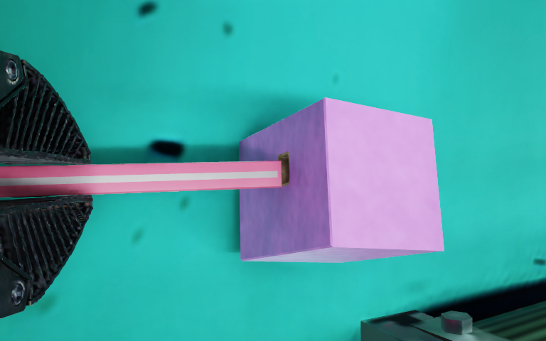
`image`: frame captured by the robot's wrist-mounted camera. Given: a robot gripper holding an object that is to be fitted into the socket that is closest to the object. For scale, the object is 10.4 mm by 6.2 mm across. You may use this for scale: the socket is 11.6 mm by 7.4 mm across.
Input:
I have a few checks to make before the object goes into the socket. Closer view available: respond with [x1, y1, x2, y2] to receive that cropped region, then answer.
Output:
[200, 90, 340, 230]
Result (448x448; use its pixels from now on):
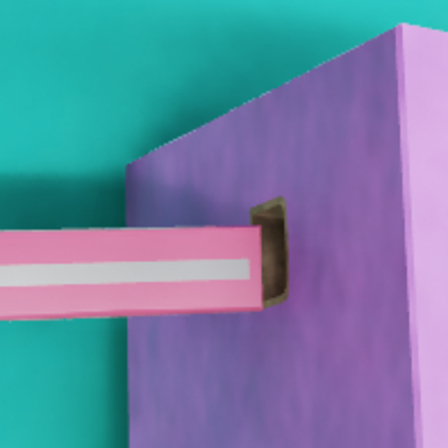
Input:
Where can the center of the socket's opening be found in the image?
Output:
(269, 253)
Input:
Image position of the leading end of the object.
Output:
(254, 268)
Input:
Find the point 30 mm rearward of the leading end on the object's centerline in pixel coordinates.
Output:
(14, 275)
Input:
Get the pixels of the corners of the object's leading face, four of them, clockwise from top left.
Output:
(244, 226), (262, 225), (265, 311), (246, 310)
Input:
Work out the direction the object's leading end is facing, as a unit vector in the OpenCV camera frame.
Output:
[0.93, -0.03, 0.36]
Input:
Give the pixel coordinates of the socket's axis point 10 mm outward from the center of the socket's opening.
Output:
(201, 245)
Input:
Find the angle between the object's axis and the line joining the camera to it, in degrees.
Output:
68.1 degrees
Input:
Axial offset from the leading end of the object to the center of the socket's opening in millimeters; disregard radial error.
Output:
5 mm
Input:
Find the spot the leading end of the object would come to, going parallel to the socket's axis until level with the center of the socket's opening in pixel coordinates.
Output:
(288, 272)
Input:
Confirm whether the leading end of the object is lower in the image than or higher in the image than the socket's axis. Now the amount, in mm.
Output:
Lower, 2 mm
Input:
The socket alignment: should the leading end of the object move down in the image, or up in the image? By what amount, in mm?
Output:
Up, 2 mm
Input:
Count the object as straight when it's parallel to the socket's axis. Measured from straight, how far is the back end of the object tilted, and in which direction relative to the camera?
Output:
10.0°, away from the camera
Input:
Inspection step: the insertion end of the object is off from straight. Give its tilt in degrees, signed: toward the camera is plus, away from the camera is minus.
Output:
10.0°
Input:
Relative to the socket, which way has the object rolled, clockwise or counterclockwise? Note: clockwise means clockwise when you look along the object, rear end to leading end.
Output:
Clockwise
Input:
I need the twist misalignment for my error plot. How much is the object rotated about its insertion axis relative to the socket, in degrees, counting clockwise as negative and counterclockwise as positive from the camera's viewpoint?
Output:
-11.4°
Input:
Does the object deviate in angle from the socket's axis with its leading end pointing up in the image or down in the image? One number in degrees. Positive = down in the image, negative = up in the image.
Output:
-7.6
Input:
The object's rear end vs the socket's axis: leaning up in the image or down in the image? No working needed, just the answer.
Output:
Down
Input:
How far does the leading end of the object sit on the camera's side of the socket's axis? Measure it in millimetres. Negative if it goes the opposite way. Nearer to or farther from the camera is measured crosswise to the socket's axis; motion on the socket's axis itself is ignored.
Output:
5
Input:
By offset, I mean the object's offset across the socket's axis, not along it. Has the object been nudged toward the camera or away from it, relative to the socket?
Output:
Toward it
